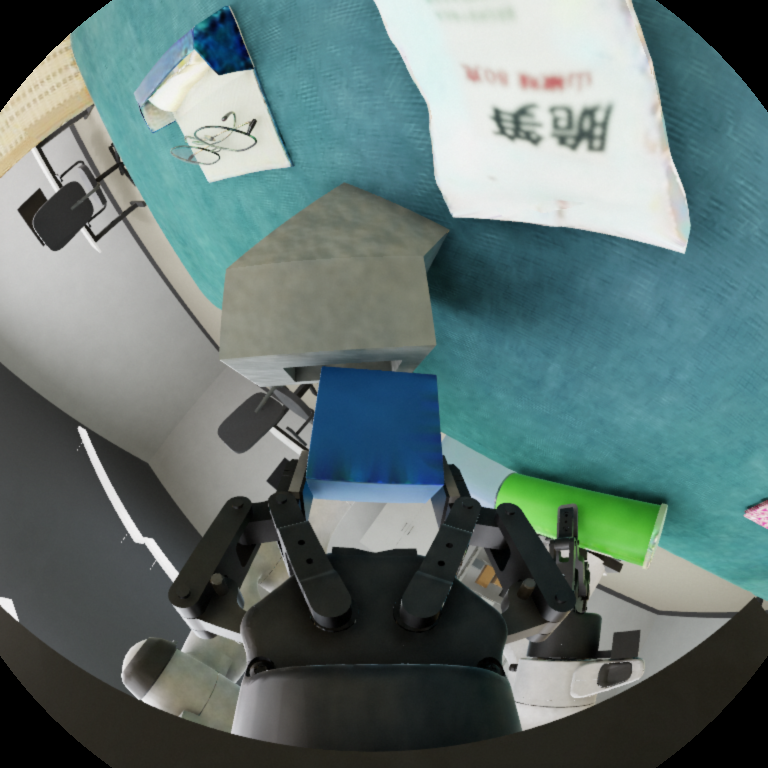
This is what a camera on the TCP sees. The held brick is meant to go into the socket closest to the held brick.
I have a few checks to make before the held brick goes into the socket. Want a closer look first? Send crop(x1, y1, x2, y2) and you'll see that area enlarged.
crop(110, 240, 480, 610)
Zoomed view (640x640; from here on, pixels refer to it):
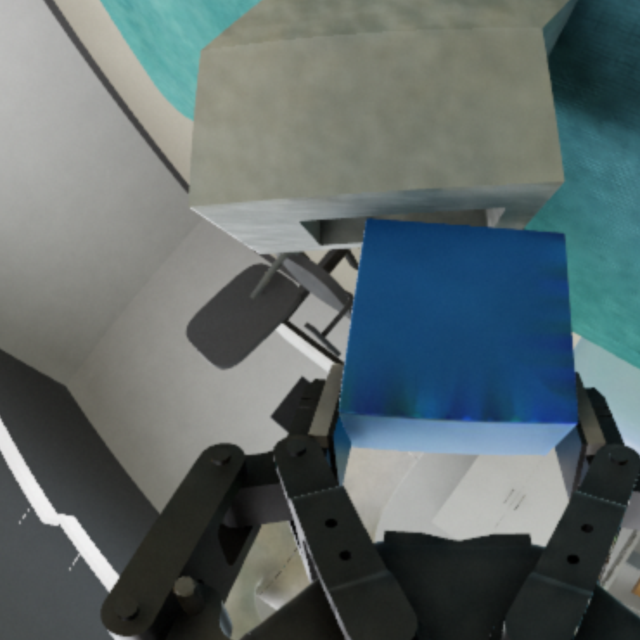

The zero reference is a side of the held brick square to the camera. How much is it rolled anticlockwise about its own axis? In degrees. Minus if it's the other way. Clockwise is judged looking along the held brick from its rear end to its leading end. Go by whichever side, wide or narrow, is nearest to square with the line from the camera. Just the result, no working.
-5

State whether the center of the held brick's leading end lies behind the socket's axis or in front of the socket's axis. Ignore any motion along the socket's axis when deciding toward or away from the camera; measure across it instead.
In front

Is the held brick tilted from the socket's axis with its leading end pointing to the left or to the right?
Right

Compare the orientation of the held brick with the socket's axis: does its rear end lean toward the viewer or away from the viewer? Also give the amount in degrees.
Toward, 24 degrees

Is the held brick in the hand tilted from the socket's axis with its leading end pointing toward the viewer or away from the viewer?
Away

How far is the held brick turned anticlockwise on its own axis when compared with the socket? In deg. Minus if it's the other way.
-2

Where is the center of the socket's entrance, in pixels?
(403,228)

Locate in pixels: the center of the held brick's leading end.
(461,257)

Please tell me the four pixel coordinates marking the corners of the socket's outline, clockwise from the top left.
(298,221), (506,207), (489,234), (320,245)

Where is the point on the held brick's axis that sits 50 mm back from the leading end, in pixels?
(458,398)

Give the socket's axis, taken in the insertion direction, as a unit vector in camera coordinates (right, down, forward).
[-0.09, -0.98, 0.17]

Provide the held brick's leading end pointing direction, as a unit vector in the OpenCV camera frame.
[0.01, -0.83, 0.56]

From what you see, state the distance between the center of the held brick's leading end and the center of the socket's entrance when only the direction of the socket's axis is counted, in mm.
14 mm

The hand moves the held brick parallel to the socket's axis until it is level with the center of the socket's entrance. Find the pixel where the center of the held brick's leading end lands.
(458,217)

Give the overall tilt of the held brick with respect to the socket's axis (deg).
25 degrees
